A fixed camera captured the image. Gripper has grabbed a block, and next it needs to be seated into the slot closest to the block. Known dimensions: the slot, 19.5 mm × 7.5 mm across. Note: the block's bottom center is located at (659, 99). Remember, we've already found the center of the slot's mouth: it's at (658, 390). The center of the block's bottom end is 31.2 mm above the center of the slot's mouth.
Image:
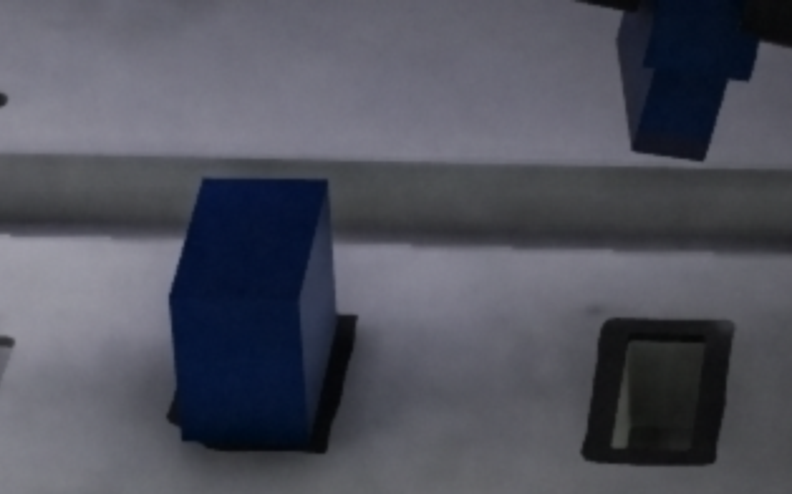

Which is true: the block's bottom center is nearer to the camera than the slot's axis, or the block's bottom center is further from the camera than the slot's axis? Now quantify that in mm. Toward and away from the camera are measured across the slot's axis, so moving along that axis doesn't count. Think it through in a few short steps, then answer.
Bottom at (659, 99), slot at (658, 390)
Gap along the axis ≈ 31.2 mm
Pushed straight in, it lands at (663, 391)
Its miss has a component of 1.0 px nearer to the camera
Scale that way ≈ 6.0 px/mm
Offset = 1.0 / 6.0 = 0.2 mm
=> Nearer, 0.2 mm
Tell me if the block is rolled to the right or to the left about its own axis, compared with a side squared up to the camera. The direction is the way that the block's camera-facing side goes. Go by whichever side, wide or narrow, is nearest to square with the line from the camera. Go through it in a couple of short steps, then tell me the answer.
Across its bottom, its midline runs from (623, 94) to (695, 104)
Square to the camera, that would run from (623, 89) to (695, 109)
So it's rolled about 13° to the right
=> Right
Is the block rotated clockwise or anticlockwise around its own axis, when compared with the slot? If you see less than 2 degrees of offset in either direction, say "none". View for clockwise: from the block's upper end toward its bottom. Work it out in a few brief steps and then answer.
Across its bottom, its midline runs from (623, 94) to (695, 104)
Matched to the slot, that would run from (623, 91) to (695, 108)
So it's rolled about 10° anticlockwise
=> Anticlockwise
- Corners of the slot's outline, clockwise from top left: (627, 332), (707, 334), (691, 451), (608, 448)
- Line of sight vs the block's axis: 59 degrees
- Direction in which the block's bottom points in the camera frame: [-0.15, 0.78, 0.61]
